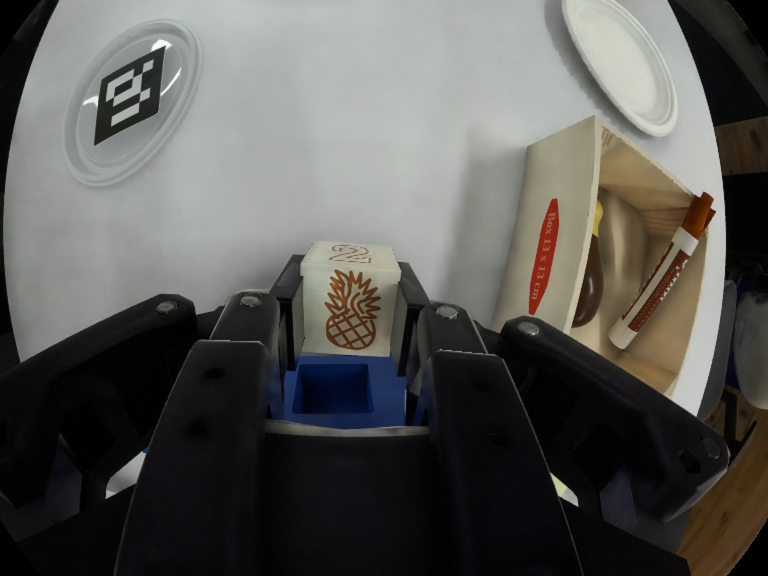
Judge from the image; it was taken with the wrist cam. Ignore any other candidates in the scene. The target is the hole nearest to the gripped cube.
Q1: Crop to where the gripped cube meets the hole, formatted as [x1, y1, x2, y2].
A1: [250, 240, 510, 500]
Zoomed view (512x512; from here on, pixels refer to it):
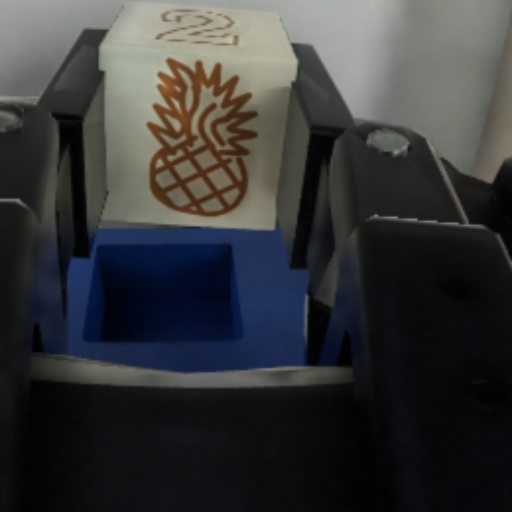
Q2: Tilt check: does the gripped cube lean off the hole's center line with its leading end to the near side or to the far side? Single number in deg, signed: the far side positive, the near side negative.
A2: -2
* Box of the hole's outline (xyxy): [81, 243, 244, 341]
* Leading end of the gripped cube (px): [189, 182]
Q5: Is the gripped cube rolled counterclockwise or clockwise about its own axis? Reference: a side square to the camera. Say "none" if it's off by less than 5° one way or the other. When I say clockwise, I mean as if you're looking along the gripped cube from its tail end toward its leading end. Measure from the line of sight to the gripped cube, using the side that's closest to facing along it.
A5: none
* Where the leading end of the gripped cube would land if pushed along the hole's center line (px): [192, 286]
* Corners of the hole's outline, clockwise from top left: [97, 244], [231, 243], [244, 339], [81, 341]
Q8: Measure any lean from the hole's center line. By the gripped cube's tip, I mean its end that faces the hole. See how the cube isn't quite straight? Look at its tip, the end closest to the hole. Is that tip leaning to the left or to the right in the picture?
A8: Left
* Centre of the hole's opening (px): [163, 288]
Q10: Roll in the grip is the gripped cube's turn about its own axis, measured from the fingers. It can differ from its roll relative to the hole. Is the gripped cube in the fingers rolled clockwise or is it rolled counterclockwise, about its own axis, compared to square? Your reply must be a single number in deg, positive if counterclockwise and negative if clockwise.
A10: -1
